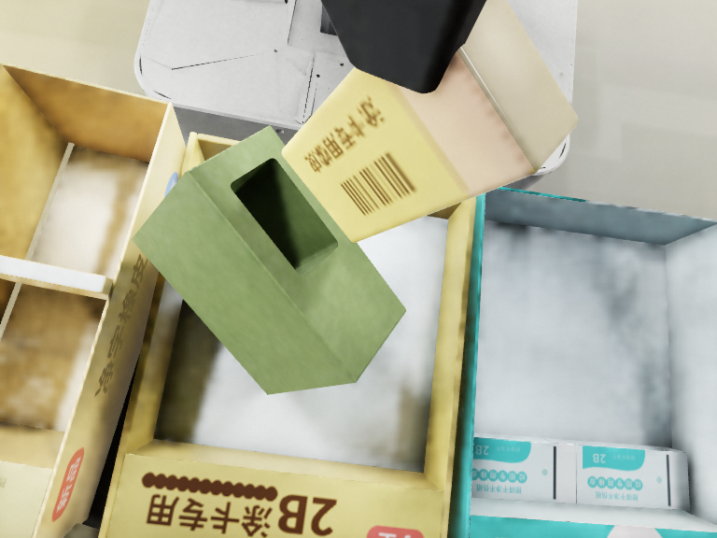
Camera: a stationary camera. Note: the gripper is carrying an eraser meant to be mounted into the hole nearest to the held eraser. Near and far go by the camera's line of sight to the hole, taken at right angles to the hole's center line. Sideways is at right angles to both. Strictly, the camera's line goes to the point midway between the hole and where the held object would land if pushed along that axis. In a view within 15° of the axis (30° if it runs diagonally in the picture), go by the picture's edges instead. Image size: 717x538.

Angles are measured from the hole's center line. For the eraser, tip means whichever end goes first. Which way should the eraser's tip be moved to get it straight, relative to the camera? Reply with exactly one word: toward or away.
toward

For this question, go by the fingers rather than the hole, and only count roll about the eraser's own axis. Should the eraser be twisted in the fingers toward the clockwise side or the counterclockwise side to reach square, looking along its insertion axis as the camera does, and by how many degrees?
the clockwise side, 2.1 degrees

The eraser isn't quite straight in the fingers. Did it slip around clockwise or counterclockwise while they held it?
It slipped around counterclockwise, 2.1 degrees.

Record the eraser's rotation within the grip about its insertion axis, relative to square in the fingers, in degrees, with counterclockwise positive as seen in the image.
+2.1°

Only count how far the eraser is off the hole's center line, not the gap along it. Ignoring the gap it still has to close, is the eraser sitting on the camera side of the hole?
No

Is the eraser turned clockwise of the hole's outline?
No.

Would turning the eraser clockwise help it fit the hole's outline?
Yes.

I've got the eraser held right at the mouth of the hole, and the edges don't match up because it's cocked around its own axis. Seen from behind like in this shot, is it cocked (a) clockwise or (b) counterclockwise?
b
